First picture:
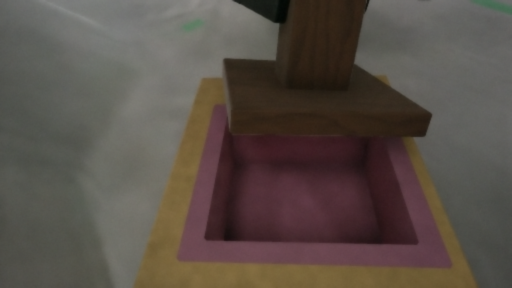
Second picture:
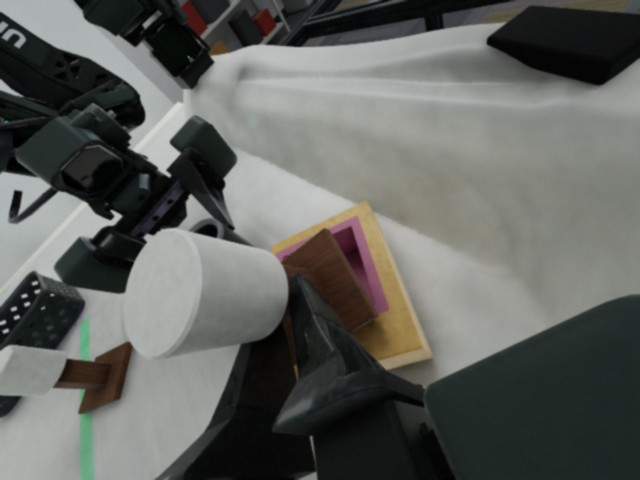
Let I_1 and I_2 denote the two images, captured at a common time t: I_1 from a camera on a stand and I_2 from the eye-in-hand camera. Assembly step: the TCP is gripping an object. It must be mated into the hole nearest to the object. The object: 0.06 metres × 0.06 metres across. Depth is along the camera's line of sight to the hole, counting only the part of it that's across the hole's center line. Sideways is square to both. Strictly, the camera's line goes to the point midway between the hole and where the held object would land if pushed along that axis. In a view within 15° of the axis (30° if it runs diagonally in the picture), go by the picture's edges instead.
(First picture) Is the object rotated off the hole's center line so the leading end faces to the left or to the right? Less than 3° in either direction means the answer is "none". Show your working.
Leading end at [306, 101]
30 mm back along its center line: [319, 15]
If it were straight, that would be at [311, 22]
The difference has a component of 7.5 px to the right
At about 3.16 px/mm, that's 7.5 / 3.16 = 2.4 mm
Its back end leans asin(2.4 / 30) = 5° that way, so its leading end points to the left
=> Left
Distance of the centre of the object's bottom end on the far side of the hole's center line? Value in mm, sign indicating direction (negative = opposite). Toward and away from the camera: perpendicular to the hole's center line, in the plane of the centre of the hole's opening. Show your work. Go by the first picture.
The first picture: leading end at [306, 101], hole at [303, 165]
The second picture: leading end at [314, 295], hole at [322, 276]
Let g be the gap along the axis, d the offset away from the first picture's camera, and s the offset to the right in the first picture
s ≈ -0.6 mm
In the first picture it looks 23.6 mm out along the axis: 0.7 g + 0.72 d = 23.6
In the second picture it looks -3.7 mm out along the axis: 0.59 g - 0.62 d + 0.52 s = -3.7
Solving: g = 14.2 mm, d = 19.0 mm
=> 19.0
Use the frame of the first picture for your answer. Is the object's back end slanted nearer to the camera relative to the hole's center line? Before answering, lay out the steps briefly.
If it were straight, the object would be seen about 55° from end-on
It's seen about 71° from end-on
Its back end leans 71 - 55 = 16° further from the camera, so its leading end points nearer to the camera
=> No
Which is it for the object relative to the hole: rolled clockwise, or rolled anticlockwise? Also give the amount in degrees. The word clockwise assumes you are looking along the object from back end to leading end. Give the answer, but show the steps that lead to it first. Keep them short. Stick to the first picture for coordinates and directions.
Across its leading end, its midline runs from [225, 99] to [382, 103]
Matched to the hole, that would run from [225, 94] to [387, 108]
So it's rolled about 10° anticlockwise
=> Anticlockwise, 10°
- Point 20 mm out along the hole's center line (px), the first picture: [306, 121]
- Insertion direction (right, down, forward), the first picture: [0.05, 0.74, 0.67]
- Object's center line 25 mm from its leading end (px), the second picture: [291, 294]
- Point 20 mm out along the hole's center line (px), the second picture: [307, 265]
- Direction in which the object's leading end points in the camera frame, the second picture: [0.49, 0.20, 0.85]
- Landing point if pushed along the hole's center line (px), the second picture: [325, 302]
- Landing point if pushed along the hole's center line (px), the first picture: [304, 131]
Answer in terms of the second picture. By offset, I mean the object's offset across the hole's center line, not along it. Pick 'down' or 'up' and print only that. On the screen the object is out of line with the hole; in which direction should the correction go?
up
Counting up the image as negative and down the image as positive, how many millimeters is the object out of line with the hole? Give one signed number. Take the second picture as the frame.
+12.7 mm
